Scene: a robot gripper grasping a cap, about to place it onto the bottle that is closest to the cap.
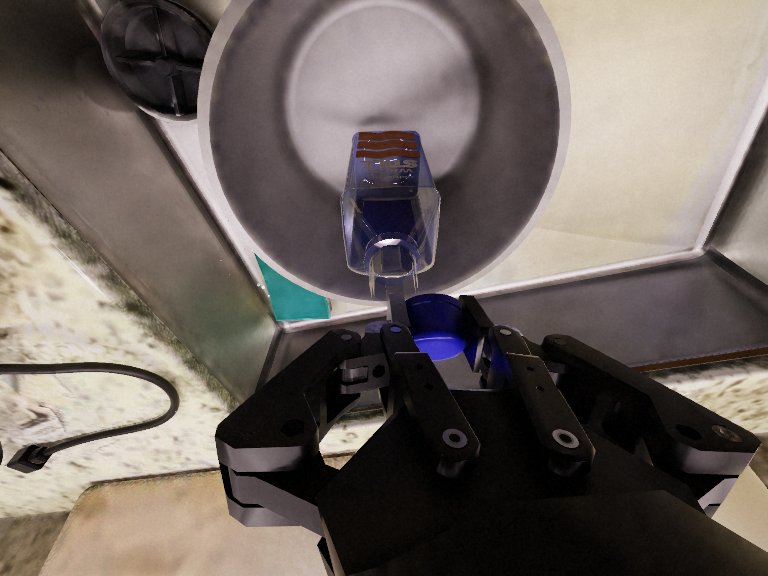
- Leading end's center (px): x=430, y=309
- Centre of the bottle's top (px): x=393, y=287
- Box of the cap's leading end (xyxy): [399, 293, 461, 323]
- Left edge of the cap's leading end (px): x=399, y=311
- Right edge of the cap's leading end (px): x=461, y=308
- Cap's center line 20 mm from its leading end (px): x=432, y=346
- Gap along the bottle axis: 8 mm
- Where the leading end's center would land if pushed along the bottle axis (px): x=428, y=299
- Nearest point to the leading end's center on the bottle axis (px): x=394, y=297
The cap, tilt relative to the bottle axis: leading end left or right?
Right
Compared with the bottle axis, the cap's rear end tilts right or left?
Left
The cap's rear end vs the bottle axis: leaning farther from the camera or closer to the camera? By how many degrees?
Farther, 17°
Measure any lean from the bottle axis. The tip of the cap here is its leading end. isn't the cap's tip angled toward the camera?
yes
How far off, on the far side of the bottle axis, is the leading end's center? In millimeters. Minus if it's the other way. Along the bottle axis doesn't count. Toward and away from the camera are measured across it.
11
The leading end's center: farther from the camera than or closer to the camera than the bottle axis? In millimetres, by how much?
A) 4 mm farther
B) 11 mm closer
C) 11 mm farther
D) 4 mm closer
C
